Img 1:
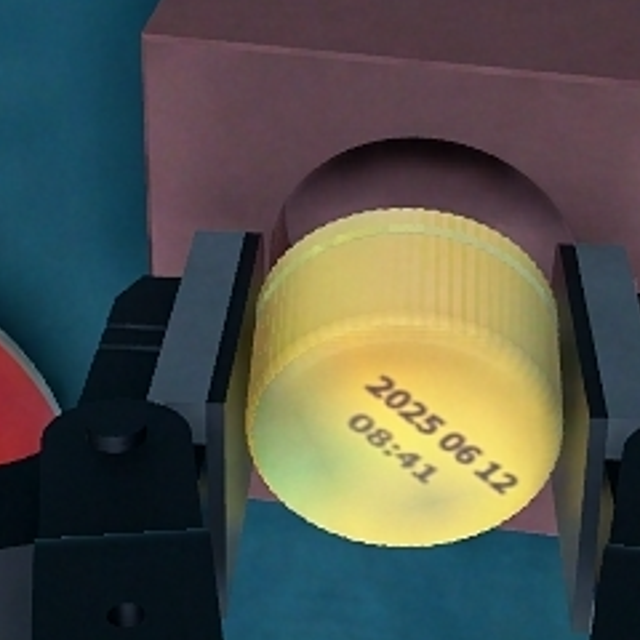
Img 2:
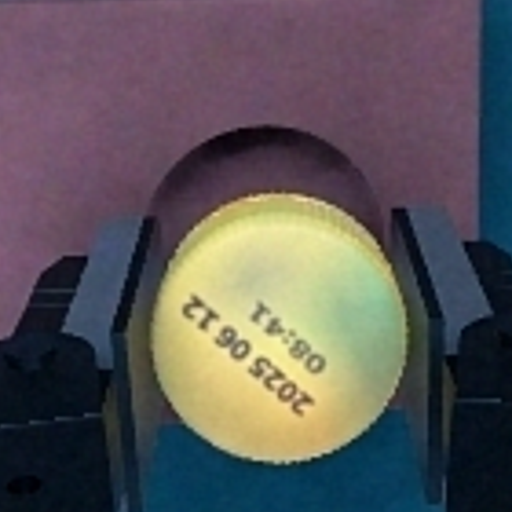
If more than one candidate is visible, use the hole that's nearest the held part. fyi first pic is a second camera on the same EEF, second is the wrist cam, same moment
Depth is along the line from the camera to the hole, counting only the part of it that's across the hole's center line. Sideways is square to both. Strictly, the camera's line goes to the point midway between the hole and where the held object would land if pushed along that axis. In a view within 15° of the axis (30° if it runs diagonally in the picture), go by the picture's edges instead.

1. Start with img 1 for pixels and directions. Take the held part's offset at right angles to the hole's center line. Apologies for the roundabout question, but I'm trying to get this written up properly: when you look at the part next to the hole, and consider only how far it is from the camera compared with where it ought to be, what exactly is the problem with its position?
It's too close to the camera
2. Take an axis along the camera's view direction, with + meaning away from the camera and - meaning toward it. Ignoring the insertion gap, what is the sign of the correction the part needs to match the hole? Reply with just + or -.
+
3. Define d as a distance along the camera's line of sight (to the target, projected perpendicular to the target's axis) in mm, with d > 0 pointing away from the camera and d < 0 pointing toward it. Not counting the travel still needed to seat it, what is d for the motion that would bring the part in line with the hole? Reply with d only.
4
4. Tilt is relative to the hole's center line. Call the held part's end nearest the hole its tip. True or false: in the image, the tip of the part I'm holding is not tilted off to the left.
False
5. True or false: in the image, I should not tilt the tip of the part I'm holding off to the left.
True
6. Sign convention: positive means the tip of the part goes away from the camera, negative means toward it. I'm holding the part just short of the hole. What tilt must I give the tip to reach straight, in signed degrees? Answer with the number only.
5
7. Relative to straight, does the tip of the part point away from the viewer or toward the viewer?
toward
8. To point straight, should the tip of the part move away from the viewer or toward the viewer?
away
